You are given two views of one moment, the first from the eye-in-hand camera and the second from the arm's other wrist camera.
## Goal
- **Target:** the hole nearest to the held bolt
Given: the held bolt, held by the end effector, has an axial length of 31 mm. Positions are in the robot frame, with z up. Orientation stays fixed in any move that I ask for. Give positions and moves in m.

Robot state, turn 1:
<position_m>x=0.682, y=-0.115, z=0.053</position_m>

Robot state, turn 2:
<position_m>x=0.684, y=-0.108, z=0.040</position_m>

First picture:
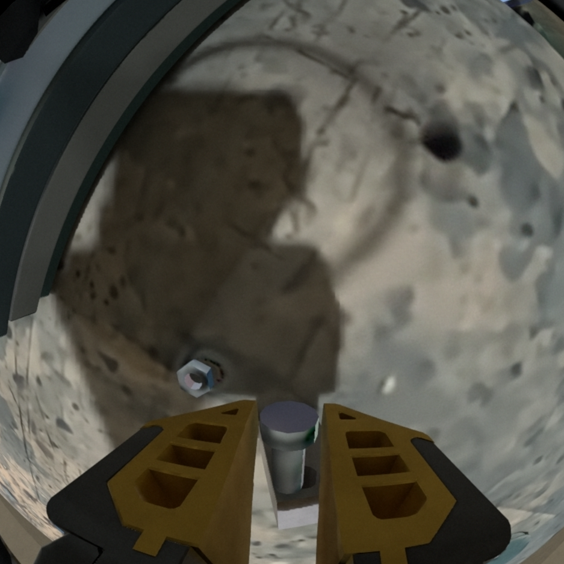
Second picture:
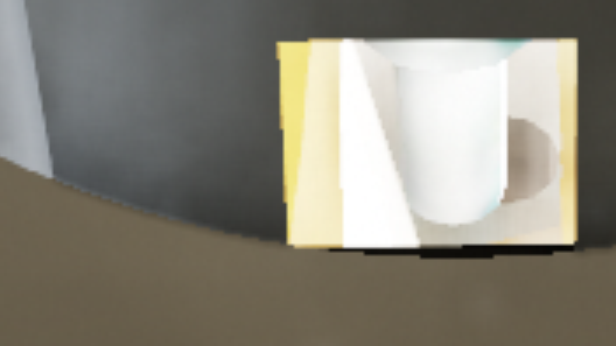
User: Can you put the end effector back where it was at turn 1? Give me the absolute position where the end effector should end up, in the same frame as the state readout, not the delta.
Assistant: x=0.682, y=-0.115, z=0.053
